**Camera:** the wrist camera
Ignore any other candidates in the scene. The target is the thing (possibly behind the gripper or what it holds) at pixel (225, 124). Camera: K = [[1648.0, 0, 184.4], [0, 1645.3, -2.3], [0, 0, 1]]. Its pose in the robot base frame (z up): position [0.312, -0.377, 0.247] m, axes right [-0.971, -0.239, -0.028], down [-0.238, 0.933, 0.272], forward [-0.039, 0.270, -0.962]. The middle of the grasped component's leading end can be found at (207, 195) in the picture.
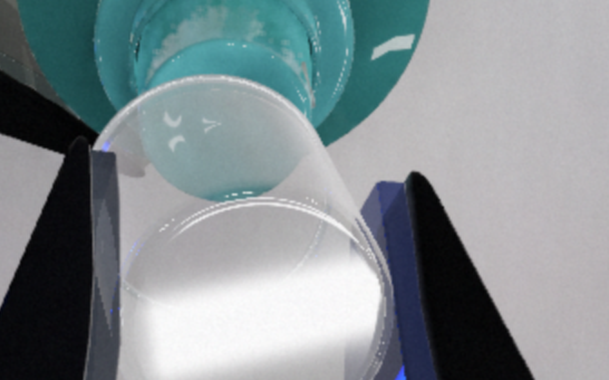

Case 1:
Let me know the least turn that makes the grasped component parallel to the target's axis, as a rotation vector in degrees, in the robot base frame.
[-5, 7, 0]
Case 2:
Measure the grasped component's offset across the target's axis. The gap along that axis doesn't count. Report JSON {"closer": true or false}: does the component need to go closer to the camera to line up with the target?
{"closer": true}
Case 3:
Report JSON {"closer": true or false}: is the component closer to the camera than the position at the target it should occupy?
{"closer": false}
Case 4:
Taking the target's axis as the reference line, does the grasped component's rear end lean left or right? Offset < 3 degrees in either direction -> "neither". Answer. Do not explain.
Right
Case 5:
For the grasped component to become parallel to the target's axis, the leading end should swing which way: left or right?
Right
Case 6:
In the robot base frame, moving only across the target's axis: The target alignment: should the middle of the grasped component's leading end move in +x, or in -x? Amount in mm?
0.3 mm -x
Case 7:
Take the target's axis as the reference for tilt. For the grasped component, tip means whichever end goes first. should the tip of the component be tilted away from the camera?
no
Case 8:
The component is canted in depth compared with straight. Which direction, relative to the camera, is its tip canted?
Away from the camera
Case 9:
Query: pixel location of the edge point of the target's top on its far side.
(222, 206)
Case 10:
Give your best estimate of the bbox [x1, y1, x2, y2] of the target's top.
[138, 41, 313, 205]
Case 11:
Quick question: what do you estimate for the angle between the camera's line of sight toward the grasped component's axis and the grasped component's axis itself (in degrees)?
21
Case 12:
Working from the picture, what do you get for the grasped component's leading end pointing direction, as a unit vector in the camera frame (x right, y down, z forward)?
[-0.11, -0.22, 0.97]
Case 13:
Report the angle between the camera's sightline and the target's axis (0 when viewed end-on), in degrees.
20
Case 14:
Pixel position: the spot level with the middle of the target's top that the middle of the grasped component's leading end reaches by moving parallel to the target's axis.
(207, 175)
